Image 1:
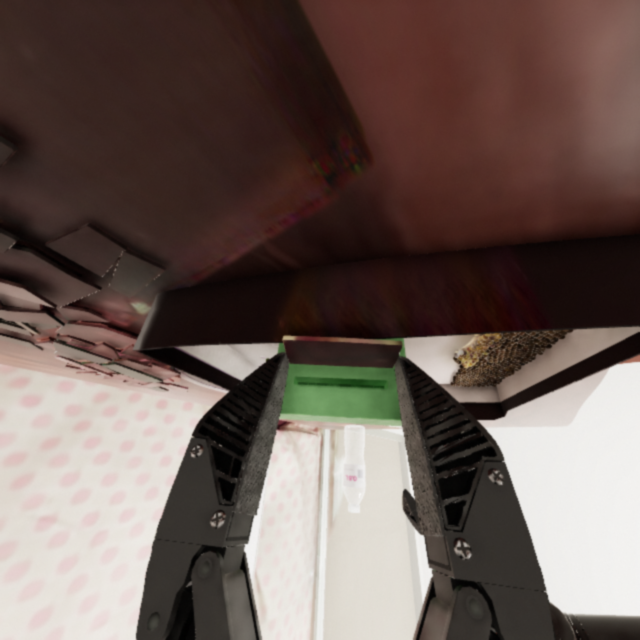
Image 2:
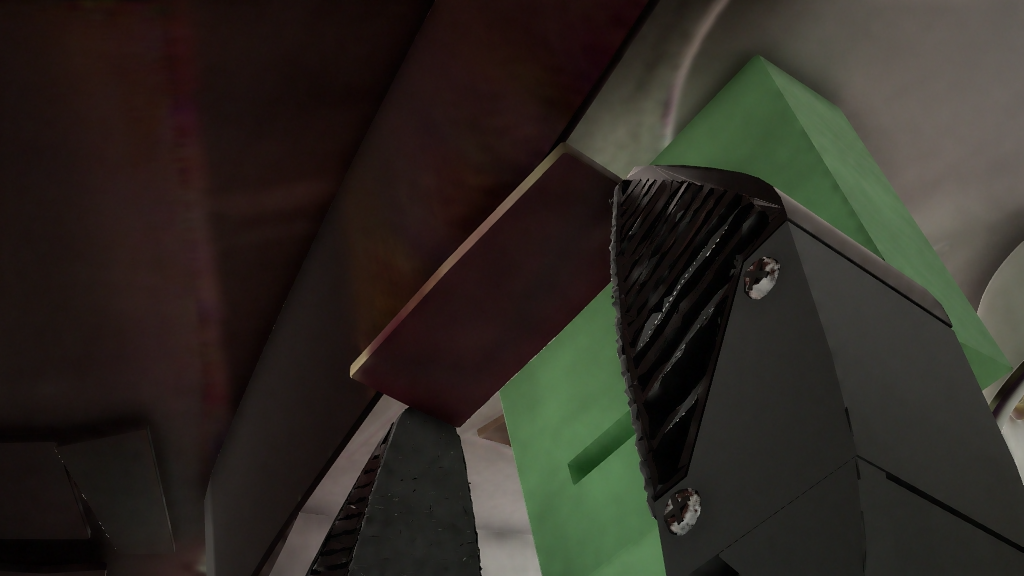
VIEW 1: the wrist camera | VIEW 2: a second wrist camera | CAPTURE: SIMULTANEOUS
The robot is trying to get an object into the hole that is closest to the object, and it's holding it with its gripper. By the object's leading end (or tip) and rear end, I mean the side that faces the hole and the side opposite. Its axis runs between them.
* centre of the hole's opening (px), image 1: [340, 382]
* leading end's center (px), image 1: [339, 364]
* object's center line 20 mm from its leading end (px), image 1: [340, 344]
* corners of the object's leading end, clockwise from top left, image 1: [290, 360], [391, 365], [392, 369], [289, 363]
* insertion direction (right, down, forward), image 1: [0.08, 0.51, 0.86]
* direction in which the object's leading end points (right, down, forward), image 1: [0.05, 0.65, 0.76]
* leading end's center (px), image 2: [558, 331]
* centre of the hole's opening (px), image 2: [675, 384]
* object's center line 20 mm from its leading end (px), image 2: [464, 280]
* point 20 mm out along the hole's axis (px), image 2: [596, 354]
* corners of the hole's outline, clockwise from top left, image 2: [567, 463], [793, 266], [805, 289], [573, 486]
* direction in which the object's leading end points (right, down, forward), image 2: [0.79, 0.44, 0.43]
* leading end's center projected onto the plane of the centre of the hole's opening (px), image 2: [672, 374]
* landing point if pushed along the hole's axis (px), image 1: [340, 379]
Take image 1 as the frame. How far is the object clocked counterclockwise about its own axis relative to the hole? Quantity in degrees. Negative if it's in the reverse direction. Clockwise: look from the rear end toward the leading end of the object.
-1
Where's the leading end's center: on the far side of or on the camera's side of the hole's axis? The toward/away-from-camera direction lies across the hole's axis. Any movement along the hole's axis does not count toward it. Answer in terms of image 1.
far side
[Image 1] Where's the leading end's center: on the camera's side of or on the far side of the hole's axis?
far side
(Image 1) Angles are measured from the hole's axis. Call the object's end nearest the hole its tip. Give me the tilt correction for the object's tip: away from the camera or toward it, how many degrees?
Away from the camera, 10°
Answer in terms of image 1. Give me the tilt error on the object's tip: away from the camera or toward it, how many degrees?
Toward the camera, 10°
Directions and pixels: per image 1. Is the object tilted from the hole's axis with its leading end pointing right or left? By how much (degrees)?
left, 1°
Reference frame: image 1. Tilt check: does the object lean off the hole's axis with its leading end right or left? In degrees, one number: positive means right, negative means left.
-1
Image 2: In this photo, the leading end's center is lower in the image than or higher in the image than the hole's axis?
higher
